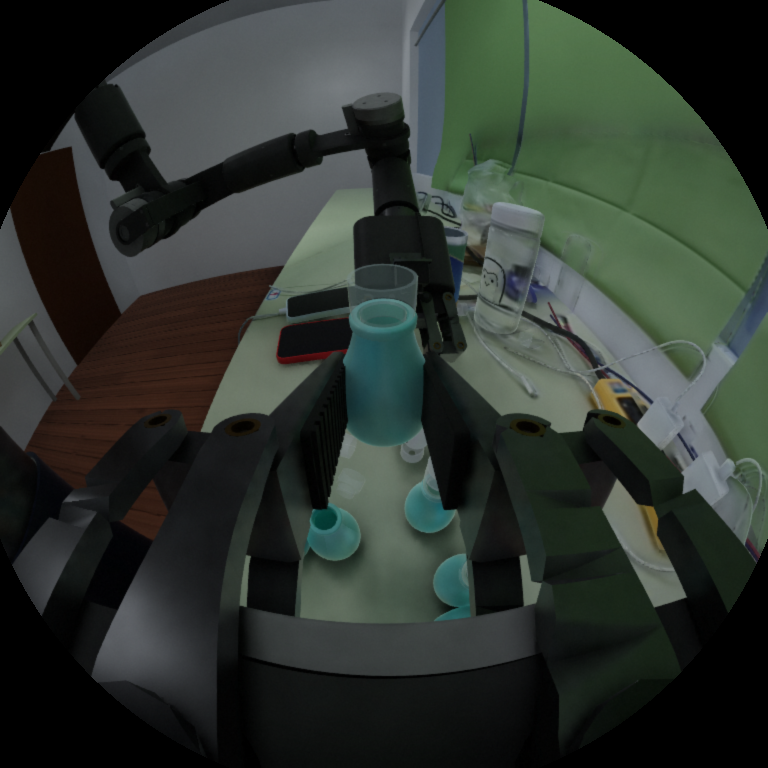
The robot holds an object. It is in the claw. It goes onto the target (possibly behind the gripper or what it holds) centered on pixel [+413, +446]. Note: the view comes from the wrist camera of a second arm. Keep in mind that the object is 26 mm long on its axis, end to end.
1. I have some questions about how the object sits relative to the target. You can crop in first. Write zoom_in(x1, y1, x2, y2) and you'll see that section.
zoom_in(370, 380, 470, 480)
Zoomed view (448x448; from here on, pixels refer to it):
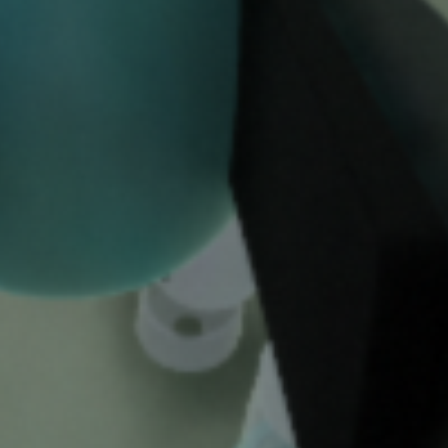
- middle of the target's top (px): (192, 296)
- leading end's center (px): (209, 266)
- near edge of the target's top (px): (185, 340)
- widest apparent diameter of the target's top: 103 px
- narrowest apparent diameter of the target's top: 85 px
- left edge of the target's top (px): (141, 289)
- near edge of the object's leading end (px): (202, 311)
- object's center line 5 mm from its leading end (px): (209, 250)
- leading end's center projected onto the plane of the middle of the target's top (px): (204, 298)
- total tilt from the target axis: 4.0°
